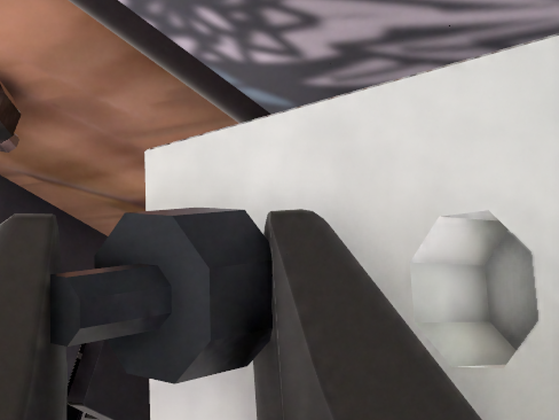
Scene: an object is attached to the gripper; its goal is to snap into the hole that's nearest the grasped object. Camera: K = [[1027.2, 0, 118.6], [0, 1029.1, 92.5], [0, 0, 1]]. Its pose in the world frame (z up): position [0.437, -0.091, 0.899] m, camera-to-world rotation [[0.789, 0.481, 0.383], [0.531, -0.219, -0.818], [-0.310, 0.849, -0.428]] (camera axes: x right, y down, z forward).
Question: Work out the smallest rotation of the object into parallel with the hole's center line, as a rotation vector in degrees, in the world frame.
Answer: [4, -7, 9]
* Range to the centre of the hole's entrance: 8.0 cm

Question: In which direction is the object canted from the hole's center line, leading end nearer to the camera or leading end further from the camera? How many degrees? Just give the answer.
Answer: 10.8° further

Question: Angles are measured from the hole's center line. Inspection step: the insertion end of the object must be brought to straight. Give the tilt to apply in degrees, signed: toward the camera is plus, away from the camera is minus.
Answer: 10.8°

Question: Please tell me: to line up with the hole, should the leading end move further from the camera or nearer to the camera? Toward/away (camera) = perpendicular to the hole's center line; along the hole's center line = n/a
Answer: Nearer

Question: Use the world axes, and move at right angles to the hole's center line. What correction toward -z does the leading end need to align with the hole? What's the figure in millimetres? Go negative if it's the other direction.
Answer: 0
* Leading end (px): (232, 283)
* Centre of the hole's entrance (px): (469, 289)
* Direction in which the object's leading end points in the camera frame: [0.73, 0.02, 0.68]

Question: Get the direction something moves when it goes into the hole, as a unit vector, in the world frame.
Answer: [0.92, 0.00, -0.39]

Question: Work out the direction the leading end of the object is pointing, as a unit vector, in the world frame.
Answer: [0.85, -0.18, -0.50]
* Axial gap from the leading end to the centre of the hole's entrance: 20 mm
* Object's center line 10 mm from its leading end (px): (118, 300)
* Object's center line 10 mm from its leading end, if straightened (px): (98, 280)

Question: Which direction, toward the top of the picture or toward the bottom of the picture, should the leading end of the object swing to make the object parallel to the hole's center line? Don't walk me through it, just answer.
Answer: Down
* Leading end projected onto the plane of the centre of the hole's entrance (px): (444, 286)
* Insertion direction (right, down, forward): [0.85, 0.11, 0.52]
